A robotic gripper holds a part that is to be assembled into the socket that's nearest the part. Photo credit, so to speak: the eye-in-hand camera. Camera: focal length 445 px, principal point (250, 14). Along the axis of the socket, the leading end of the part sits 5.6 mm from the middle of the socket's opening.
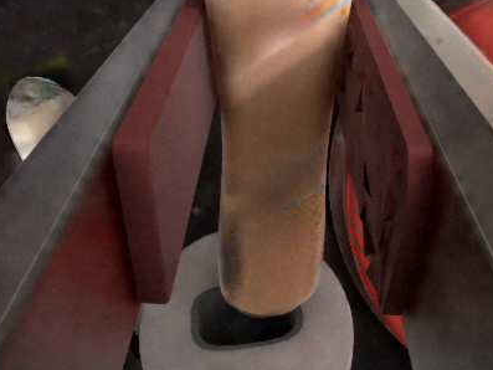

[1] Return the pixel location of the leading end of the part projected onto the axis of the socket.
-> (246, 300)
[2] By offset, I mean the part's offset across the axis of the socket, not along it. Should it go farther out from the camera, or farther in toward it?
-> Farther in toward the camera, 2.3 mm.
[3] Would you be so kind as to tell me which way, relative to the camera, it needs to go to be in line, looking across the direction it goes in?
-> Toward the camera
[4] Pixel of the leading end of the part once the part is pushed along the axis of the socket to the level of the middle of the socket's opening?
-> (268, 305)
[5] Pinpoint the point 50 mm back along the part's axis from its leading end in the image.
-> (270, 199)
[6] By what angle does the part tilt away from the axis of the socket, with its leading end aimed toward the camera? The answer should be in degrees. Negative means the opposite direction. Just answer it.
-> -14
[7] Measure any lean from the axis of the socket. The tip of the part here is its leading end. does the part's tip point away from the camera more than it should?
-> yes
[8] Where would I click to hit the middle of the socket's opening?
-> (246, 313)
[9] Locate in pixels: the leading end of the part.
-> (268, 292)
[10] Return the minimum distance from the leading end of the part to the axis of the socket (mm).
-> 6.8 mm
